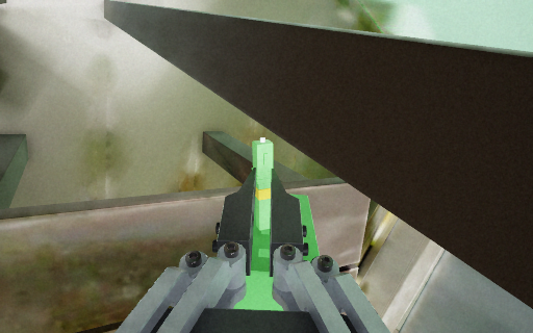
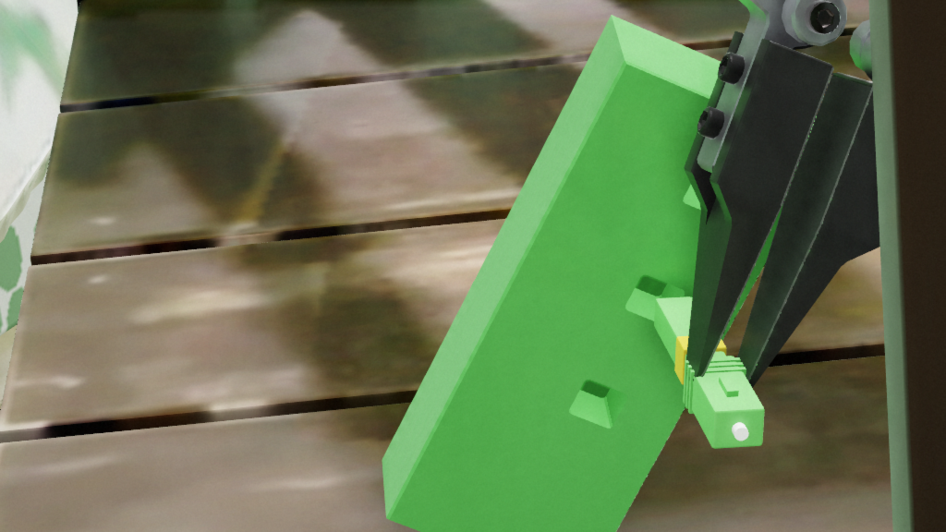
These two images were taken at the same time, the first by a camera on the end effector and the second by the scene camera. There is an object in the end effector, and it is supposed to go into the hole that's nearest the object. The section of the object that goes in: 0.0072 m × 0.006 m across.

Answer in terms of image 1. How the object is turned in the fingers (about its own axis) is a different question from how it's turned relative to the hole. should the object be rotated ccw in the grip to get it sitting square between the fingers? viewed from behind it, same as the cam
no

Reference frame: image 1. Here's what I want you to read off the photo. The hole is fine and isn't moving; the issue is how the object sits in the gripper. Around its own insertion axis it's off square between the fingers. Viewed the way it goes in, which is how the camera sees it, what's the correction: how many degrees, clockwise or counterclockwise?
22.2 degrees clockwise

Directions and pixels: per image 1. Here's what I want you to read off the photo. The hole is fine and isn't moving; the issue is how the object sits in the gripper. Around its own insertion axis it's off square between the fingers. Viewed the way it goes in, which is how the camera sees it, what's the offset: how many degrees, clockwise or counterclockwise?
22.2 degrees counterclockwise

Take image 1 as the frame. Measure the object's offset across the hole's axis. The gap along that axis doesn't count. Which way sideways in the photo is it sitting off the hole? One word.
left

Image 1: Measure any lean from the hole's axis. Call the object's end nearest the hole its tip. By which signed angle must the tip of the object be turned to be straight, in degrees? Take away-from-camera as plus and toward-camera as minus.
-4.5°

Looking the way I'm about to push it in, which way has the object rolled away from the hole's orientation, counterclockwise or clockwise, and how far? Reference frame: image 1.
Counterclockwise, 24.0°.

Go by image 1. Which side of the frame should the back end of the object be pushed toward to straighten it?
Right

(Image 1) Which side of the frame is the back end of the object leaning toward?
Left
